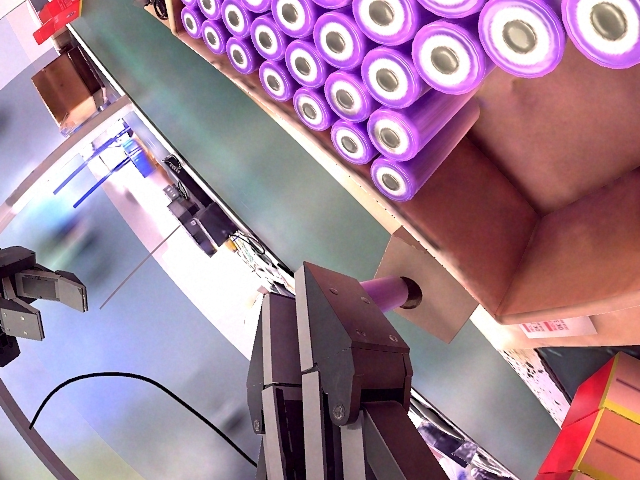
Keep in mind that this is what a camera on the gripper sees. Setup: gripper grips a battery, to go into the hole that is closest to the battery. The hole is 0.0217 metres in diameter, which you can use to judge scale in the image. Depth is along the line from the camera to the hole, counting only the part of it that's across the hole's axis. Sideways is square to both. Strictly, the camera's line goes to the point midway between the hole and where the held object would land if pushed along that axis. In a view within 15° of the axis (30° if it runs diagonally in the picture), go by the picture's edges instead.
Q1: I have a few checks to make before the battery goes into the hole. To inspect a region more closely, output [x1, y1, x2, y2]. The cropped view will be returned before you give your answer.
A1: [350, 240, 470, 360]
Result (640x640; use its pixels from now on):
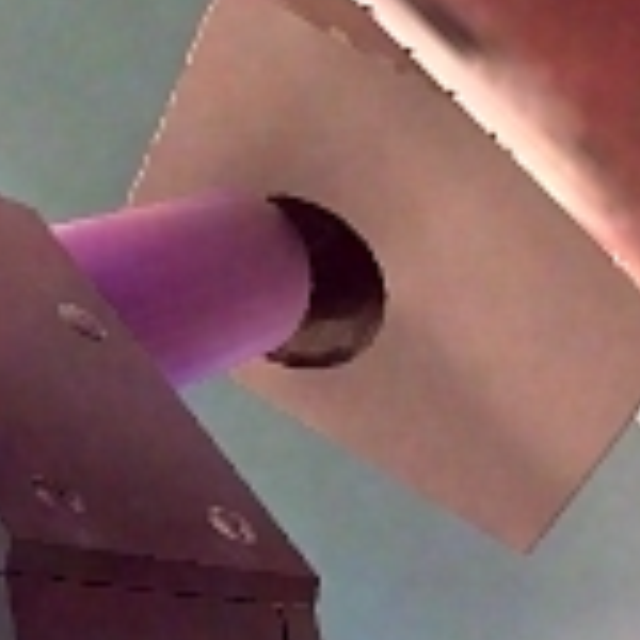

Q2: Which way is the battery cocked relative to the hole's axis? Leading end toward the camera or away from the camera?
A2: away

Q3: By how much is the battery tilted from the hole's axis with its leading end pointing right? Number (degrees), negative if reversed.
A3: 16

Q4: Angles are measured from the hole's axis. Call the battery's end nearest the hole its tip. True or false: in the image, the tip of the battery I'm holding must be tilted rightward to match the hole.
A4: False

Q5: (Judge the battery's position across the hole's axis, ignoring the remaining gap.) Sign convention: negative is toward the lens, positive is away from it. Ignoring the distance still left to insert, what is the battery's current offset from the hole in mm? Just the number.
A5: -1

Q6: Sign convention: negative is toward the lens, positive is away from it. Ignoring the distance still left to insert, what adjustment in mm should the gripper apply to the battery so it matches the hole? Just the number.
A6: 1
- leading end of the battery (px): [238, 273]
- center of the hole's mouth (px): [291, 284]
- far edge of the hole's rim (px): [243, 346]
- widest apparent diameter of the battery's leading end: 170 px
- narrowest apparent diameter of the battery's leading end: 148 px
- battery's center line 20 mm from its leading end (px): [139, 304]
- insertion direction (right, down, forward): [0.57, -0.36, 0.74]
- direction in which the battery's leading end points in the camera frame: [0.67, -0.01, 0.74]
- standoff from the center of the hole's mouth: 5 mm
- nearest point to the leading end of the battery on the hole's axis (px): [272, 310]
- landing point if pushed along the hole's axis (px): [257, 248]
